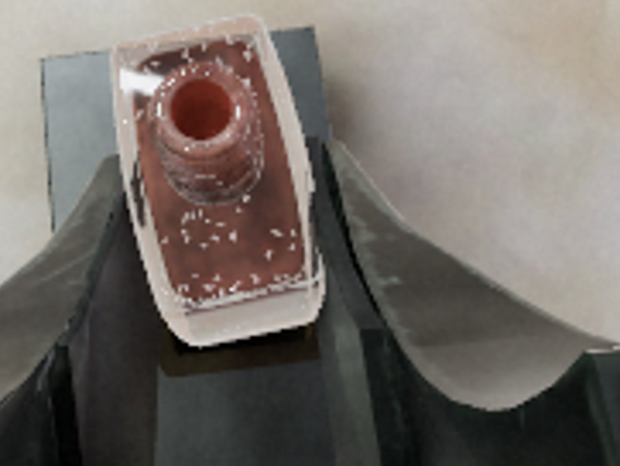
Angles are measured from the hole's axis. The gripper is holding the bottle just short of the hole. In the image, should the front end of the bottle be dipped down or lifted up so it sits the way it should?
up

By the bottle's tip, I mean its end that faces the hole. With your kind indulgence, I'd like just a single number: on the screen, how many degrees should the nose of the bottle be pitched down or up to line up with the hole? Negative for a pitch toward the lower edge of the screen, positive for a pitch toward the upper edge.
+3°

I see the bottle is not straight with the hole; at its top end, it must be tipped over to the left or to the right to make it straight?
It must be tipped to the right.

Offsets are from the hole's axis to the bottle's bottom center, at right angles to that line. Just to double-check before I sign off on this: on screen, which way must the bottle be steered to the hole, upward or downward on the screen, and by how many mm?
Upward, 2 mm

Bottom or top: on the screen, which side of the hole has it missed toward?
bottom

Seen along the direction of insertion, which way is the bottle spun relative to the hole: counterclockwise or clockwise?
It's spun counterclockwise.

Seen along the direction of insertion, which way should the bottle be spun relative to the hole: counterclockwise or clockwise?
It should be spun clockwise.

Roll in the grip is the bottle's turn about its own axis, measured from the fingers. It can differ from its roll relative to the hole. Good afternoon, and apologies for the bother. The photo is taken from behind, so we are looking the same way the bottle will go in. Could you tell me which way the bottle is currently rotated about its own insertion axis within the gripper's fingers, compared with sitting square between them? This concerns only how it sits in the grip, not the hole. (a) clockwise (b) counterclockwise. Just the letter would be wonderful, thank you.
b

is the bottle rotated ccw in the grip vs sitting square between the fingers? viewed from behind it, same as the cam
yes

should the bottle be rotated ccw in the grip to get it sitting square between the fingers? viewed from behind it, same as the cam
no
